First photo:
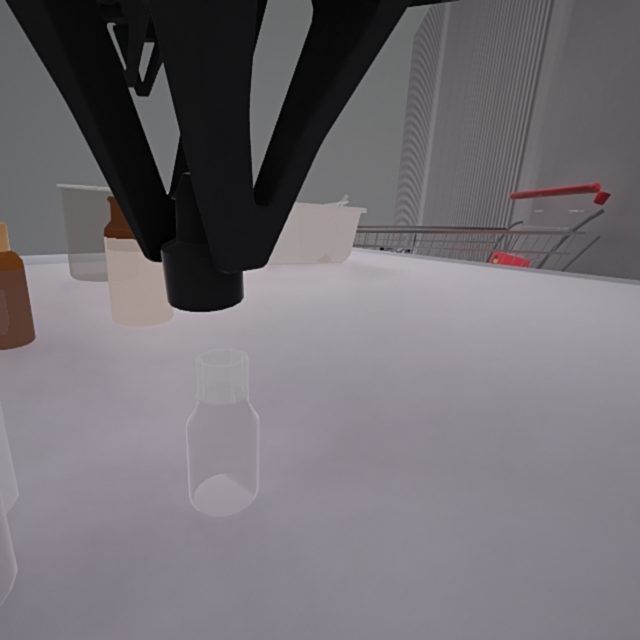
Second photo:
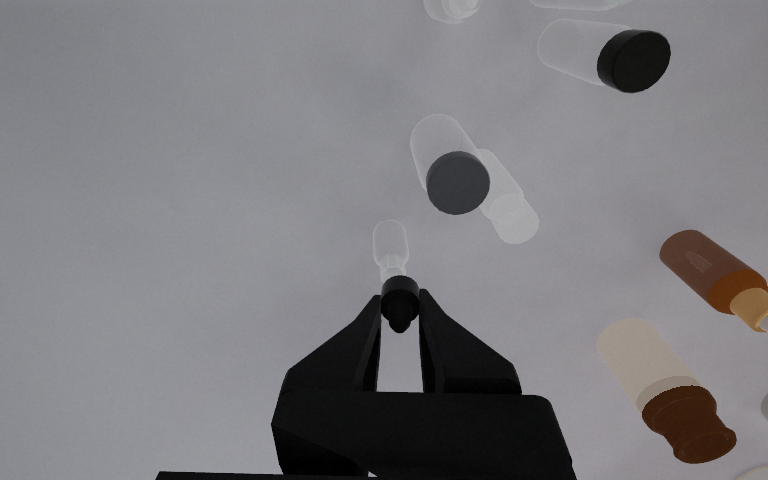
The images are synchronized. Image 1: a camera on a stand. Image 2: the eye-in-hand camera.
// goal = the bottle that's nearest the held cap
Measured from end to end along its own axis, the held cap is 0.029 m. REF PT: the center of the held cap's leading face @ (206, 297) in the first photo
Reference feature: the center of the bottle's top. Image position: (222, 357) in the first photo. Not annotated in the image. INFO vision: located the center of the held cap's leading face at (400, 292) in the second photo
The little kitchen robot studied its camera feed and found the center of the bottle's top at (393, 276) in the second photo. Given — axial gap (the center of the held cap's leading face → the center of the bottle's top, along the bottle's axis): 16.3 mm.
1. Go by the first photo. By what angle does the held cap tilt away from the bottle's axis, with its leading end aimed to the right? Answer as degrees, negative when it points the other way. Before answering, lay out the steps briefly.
Leading end at (206, 297)
20 mm back along its center line: (198, 216)
If it were straight, that would be at (204, 215)
The difference has a component of 5.5 px to the left
At about 4.52 px/mm, that's 5.5 / 4.52 = 1.2 mm
Its back end leans asin(1.2 / 20) = 3° that way, so its leading end points to the right
Answer: 3
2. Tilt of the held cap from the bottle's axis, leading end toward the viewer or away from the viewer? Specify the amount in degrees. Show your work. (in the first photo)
If it were straight, the held cap would be seen about 77° from end-on
It's seen about 68° from end-on
Its back end leans 77 - 68 = 9° toward the viewer, so its leading end points away from the viewer
Answer: 9° away
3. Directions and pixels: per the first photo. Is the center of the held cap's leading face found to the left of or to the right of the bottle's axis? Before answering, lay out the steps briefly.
Leading end at (206, 297), bottle at (222, 357)
Gap along the axis ≈ 16.3 mm
Pushed straight on, it lands at (208, 357)
Its miss has a component of 13.7 px to the left
Scale that way ≈ 3.92 px/mm
Offset = 13.7 / 3.92 = 3.5 mm
Answer: left
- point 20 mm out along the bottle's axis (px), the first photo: (221, 283)
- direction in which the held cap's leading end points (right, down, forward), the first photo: [-0.04, 0.90, 0.43]
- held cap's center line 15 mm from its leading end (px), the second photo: (400, 309)
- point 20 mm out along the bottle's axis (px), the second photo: (395, 301)
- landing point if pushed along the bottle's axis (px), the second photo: (398, 271)
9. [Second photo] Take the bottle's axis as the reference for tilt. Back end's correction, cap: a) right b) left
a
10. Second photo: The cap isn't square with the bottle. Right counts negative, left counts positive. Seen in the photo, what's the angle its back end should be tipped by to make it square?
-3°
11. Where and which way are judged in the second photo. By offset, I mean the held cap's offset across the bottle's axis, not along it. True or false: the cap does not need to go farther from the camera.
False
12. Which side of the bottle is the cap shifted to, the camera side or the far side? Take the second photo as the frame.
The camera side, 2.3 mm.
